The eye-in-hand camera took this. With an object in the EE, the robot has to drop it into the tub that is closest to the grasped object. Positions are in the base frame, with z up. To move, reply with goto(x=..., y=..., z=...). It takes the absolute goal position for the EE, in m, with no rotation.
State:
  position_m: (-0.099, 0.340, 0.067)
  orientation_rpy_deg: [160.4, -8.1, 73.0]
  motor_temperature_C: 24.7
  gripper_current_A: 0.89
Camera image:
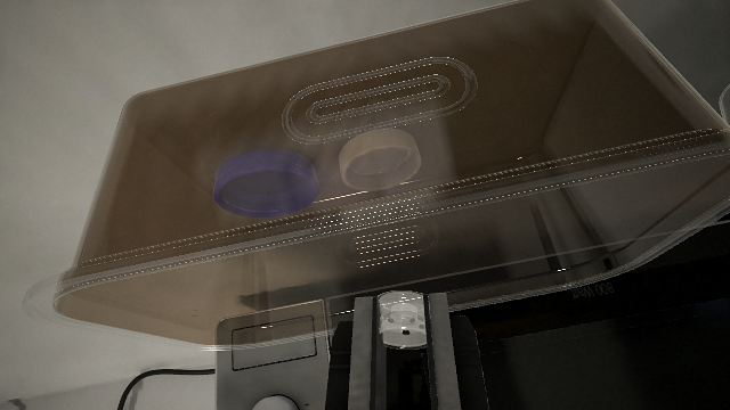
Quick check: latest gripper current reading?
0.89 A

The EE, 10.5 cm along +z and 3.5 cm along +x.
goto(x=-0.064, y=0.340, z=0.172)
